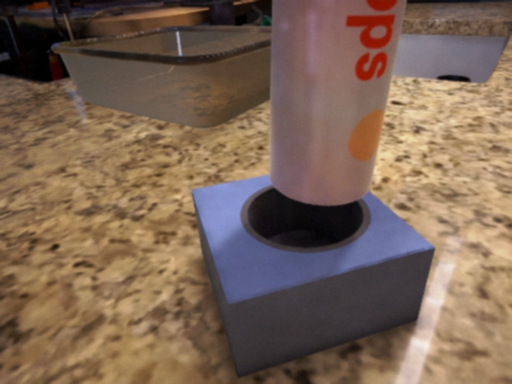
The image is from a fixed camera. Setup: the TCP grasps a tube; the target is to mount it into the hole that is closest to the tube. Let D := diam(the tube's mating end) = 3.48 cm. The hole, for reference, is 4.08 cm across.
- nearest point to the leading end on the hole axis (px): [304, 182]
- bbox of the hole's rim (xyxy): [247, 183, 363, 247]
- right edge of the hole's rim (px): [363, 213]
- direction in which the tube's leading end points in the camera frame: [-0.01, 0.85, 0.53]

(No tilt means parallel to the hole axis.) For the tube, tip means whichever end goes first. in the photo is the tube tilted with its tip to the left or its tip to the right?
left

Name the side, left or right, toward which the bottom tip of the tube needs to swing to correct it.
right
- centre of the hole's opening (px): [304, 211]
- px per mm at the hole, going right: 2.8

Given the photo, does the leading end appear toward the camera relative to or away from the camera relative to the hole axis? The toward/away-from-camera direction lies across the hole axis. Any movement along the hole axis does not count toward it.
away

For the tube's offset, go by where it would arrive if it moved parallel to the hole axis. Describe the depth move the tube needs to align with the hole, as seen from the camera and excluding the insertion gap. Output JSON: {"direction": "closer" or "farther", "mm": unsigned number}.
{"direction": "closer", "mm": 1.9}
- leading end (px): [319, 179]

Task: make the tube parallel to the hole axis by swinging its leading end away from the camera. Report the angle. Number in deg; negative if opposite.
0
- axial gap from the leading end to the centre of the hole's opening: 11.7 mm
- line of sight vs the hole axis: 56°
